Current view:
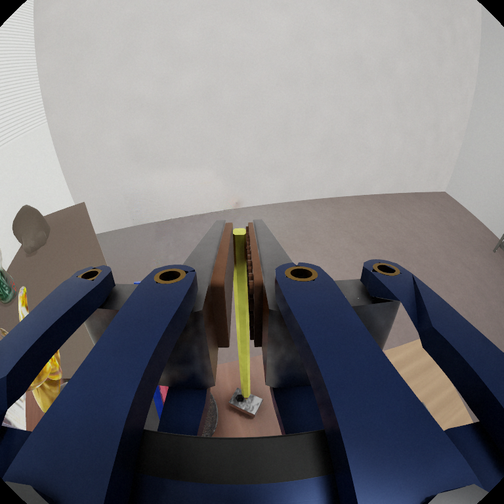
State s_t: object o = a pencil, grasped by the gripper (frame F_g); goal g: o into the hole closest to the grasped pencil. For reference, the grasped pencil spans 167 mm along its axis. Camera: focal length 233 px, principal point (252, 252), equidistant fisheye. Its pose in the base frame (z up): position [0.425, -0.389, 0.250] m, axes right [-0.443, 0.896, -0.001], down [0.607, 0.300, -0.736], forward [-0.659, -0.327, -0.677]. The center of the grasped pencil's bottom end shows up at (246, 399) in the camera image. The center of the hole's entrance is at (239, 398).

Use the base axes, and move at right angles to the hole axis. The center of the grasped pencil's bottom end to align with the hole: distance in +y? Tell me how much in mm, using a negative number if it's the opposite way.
-6.5
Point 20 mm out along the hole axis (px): (238, 393)
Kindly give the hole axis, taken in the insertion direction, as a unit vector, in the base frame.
[0.00, 0.00, -1.00]
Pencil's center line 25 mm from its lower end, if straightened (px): (245, 393)
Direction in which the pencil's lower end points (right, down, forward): [0.00, 0.86, 0.51]
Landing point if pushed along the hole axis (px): (246, 400)
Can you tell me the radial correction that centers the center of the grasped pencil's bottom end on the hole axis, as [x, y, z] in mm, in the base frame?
[0.9, -6.5, 0.0]
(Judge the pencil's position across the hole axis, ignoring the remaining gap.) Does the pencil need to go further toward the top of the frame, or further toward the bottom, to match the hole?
Further toward the top
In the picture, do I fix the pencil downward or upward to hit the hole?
Fix it upward in the picture.
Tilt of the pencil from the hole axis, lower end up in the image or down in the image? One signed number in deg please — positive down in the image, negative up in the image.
12
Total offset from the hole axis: 6.6 mm
